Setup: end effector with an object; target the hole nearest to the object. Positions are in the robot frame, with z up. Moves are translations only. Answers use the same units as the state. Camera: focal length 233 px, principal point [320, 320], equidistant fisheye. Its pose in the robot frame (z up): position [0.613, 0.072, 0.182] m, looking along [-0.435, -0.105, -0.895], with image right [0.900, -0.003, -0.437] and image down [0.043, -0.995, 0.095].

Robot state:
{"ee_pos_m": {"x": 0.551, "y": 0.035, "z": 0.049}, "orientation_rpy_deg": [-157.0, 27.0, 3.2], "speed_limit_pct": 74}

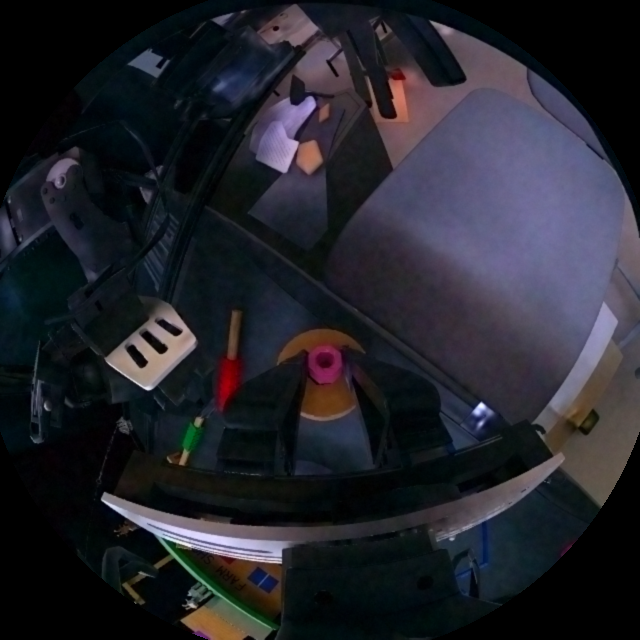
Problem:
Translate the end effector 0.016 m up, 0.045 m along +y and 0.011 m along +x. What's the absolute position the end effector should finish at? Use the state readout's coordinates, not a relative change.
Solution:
{"x": 0.562, "y": 0.080, "z": 0.065}

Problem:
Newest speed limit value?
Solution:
74%

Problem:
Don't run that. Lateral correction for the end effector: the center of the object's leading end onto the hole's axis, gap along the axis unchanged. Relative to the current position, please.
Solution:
{"x": -0.002, "y": 0.001, "z": 0.000}
